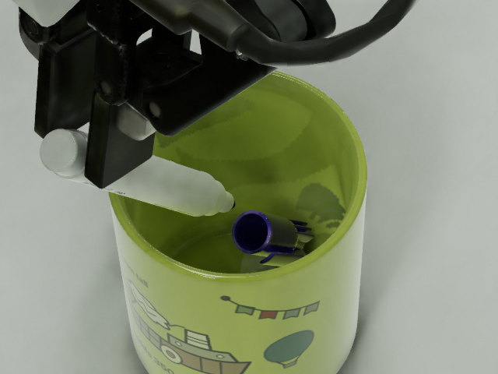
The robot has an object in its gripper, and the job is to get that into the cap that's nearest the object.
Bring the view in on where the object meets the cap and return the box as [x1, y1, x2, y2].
[170, 160, 290, 280]
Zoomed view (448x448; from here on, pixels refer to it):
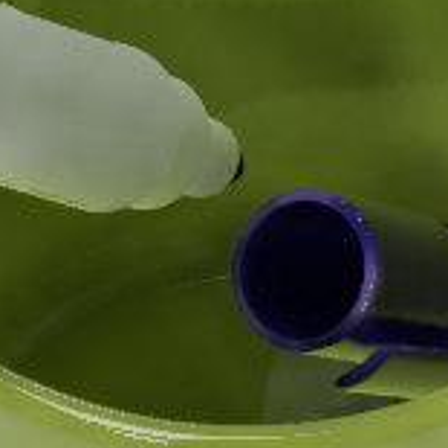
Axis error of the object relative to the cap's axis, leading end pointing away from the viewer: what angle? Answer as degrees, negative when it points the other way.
2
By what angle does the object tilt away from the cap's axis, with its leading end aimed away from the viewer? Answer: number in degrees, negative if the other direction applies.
2
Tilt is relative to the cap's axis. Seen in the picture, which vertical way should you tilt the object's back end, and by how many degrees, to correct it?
Down, 2°
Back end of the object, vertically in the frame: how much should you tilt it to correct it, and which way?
2°, down
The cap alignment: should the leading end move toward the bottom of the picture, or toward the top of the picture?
down
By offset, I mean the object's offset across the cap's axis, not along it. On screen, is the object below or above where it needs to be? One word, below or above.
above
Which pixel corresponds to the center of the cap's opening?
(302, 269)
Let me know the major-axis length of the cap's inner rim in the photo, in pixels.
139 px
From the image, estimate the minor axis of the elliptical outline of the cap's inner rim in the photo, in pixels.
122 px
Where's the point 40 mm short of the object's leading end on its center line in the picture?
(49, 109)
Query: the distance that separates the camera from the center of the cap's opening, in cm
67.0 cm
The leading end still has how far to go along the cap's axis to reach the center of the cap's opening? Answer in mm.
18 mm
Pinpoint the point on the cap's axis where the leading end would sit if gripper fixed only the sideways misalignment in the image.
(216, 253)
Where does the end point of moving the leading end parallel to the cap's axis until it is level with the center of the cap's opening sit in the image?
(322, 187)
